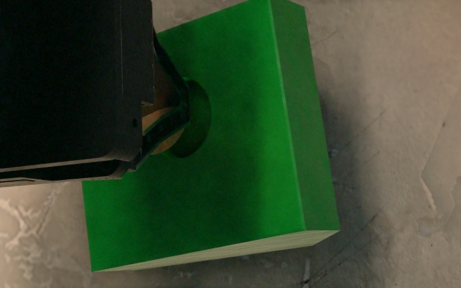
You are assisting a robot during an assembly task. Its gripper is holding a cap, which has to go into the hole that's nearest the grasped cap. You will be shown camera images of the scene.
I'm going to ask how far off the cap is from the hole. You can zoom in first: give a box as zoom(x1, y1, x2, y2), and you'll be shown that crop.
zoom(70, 40, 240, 210)
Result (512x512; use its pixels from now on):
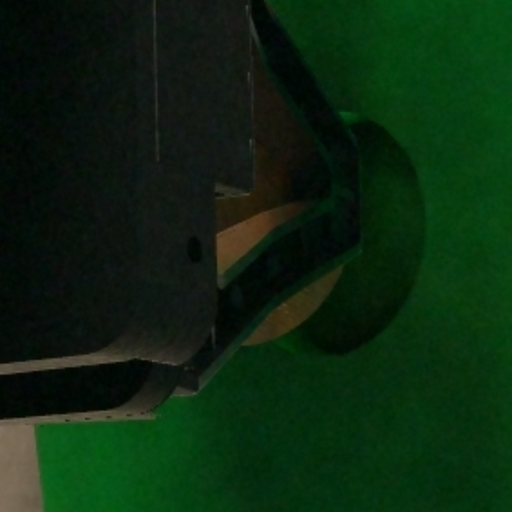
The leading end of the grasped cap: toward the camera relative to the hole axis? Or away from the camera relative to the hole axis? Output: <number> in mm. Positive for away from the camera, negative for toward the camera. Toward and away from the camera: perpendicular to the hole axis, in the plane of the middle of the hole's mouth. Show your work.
Leading end at (254, 234), hole at (324, 233)
Gap along the axis ≈ 5.2 mm
Pushed straight in, it lands at (279, 237)
Its miss has a component of 44.5 px away from the camera
Scale that way ≈ 5.99 px/mm
Offset = 44.5 / 5.99 = 7.4 mm
Answer: +7.4
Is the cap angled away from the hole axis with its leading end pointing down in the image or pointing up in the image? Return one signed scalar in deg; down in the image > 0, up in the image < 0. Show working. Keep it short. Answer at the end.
Leading end at (254, 234)
10 mm back along its center line: (213, 213)
If it were straight, that would be at (205, 226)
The difference has a component of 13.6 px up in the image
At about 7.84 px/mm, that's 13.6 / 7.84 = 1.7 mm
Its rear end leans asin(1.7 / 10) = 10° that way, so its leading end points down in the image
Answer: +10
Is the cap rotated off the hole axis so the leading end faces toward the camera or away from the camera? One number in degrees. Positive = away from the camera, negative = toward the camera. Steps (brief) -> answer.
If it were straight, the cap would be seen about 39° from end-on
It's seen about 35° from end-on
Its rear end leans 39 - 35 = 4° toward the camera, so its leading end points away from the camera
Answer: +4
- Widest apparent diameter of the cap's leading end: 230 px
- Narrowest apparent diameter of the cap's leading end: 187 px
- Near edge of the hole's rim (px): (423, 249)
